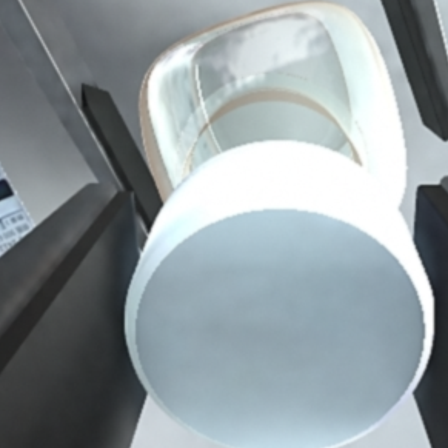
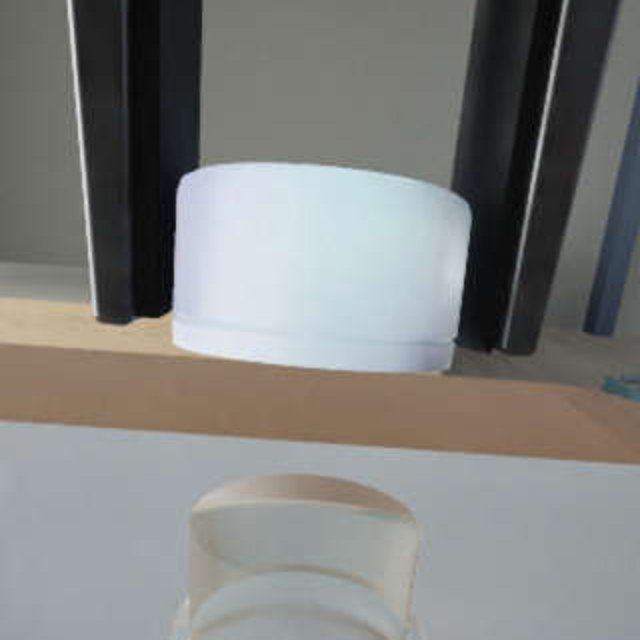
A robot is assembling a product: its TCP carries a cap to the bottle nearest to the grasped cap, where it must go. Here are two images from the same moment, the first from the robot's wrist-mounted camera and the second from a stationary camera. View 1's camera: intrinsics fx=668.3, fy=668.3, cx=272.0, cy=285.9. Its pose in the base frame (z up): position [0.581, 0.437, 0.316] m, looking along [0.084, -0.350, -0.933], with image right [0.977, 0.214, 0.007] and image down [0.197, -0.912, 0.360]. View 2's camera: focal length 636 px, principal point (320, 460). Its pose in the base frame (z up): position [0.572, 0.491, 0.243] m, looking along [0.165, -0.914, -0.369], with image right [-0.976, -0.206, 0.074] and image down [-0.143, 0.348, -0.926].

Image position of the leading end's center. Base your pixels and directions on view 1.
(279, 266)

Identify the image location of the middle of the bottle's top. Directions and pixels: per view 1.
(273, 197)

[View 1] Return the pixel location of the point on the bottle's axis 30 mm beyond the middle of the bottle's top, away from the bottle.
(275, 250)

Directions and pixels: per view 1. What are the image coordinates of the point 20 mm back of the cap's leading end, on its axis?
(279, 341)

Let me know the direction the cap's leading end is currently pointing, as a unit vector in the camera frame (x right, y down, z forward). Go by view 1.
[0.01, -0.47, 0.88]

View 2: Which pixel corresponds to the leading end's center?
(312, 352)

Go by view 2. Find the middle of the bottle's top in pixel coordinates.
(306, 519)

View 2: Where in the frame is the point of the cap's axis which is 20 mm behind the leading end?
(325, 196)

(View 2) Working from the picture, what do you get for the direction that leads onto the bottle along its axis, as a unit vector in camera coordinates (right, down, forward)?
[-0.07, 0.93, 0.37]

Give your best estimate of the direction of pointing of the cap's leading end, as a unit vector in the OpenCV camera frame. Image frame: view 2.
[-0.09, 0.96, 0.25]

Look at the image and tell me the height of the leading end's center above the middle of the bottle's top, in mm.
23.1 mm

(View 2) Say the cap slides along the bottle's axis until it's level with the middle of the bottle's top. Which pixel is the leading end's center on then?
(302, 504)

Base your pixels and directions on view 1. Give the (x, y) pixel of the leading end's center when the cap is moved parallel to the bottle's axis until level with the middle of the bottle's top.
(277, 223)

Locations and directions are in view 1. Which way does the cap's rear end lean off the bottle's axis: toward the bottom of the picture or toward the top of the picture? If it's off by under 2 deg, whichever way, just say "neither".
Down

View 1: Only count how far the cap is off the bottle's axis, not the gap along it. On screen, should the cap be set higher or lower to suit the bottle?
higher
